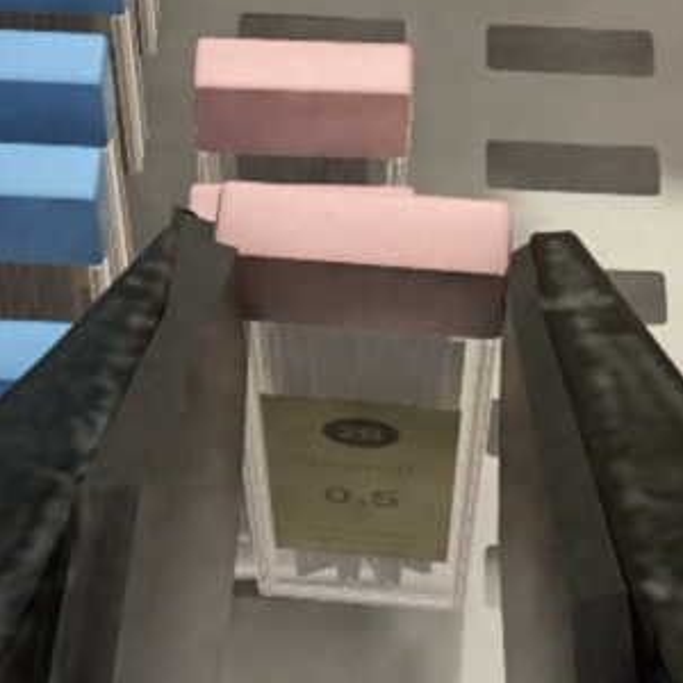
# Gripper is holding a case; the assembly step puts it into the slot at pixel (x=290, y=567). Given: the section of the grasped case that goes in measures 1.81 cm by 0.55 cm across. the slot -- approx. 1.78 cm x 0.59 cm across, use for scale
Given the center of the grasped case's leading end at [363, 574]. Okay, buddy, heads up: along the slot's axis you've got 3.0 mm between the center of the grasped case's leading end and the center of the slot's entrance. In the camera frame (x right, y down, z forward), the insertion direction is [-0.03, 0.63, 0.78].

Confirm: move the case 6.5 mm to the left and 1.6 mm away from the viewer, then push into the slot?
No. Tilt the case's upper end 4° away from the viewer, pivoting on its leading end. Turn it 3° anticlockwise, as seen from its upper end. Then make that move, and guide it straight in.
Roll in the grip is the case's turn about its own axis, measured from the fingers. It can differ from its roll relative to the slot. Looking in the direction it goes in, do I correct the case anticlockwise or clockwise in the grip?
anticlockwise
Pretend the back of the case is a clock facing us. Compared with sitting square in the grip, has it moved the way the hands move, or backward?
It has moved the way the hands move, 3°.
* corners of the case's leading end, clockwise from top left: [265, 534], [468, 552], [464, 616], [258, 597]
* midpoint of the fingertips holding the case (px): [366, 211]
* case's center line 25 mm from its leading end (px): [363, 482]
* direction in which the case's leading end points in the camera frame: [0.00, 0.57, 0.82]
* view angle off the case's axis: 16°
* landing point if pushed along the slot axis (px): [362, 587]
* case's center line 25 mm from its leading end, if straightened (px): [372, 459]
